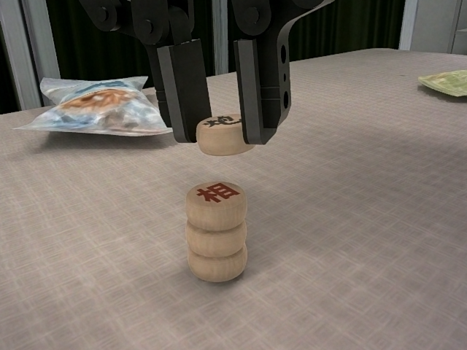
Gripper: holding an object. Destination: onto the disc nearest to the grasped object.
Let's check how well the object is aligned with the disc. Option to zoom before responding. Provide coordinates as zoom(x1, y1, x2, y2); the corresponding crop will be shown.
zoom(160, 100, 290, 230)
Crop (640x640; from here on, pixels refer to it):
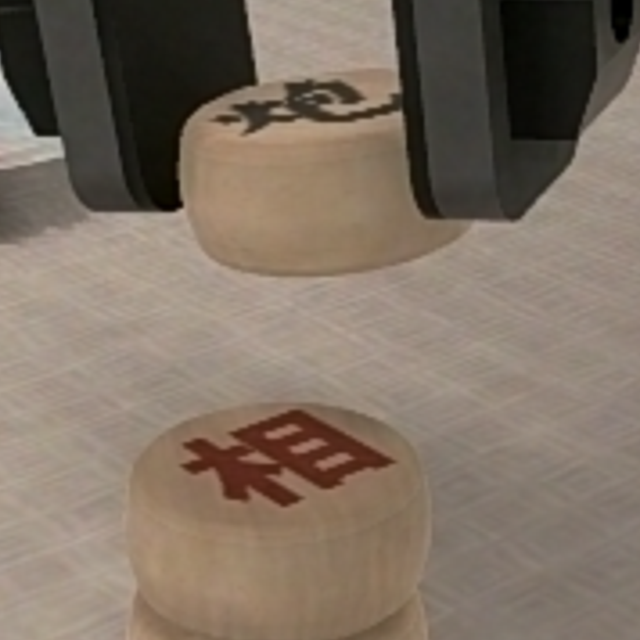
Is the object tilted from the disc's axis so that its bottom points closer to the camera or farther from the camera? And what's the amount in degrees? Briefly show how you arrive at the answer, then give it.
If it were straight, the object would be seen about 69° from end-on
It's seen about 71° from end-on
Its upper end leans 71 - 69 = 2° farther from the camera, so its bottom points closer to the camera
Final answer: Closer, 2°
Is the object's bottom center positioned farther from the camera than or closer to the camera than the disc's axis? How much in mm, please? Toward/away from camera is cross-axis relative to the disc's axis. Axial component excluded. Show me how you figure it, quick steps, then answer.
Bottom at (340, 231), disc at (276, 458)
Gap along the axis ≈ 14.5 mm
Pushed straight on, it lands at (343, 392)
Its miss has a component of 63.7 px farther from the camera
Scale that way ≈ 5.36 px/mm
Offset = 63.7 / 5.36 = 11.9 mm
Final answer: Farther, 11.9 mm
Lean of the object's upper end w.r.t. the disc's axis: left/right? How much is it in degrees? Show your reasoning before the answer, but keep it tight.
Bottom at (340, 231)
10 mm back along its center line: (325, 113)
If it were straight, that would be at (337, 114)
The difference has a component of 12.0 px left
At about 12.55 px/mm, that's 12.0 / 12.55 = 1.0 mm
Its upper end leans asin(1.0 / 10) = 6° that way, so its bottom points right
Final answer: Left, 6°
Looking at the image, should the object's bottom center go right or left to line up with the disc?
Left
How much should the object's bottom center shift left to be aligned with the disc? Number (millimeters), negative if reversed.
5.7
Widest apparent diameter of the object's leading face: 287 px
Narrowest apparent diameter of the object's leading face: 92 px
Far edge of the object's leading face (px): (337, 188)
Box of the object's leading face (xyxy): [198, 185, 483, 284]
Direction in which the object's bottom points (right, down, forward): [0.11, 0.92, 0.39]
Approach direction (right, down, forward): [0.02, 0.91, 0.42]
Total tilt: 6°
